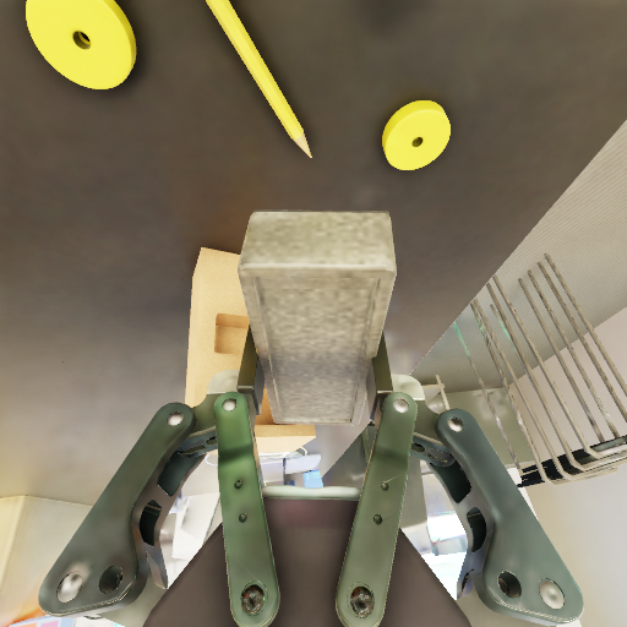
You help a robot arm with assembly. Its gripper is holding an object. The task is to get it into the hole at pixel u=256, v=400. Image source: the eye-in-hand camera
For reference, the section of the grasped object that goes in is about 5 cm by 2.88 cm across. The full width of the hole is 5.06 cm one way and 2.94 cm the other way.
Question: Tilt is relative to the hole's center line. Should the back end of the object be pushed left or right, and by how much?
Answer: Right, 26°

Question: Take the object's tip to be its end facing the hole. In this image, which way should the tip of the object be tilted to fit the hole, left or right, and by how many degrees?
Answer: Left, 26 degrees

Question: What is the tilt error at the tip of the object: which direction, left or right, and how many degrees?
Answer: Right, 26°

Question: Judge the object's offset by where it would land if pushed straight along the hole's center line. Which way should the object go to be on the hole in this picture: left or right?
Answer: left

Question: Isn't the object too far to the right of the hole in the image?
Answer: Yes

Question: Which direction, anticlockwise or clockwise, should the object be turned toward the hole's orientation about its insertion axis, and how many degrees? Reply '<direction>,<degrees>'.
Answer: anticlockwise,10
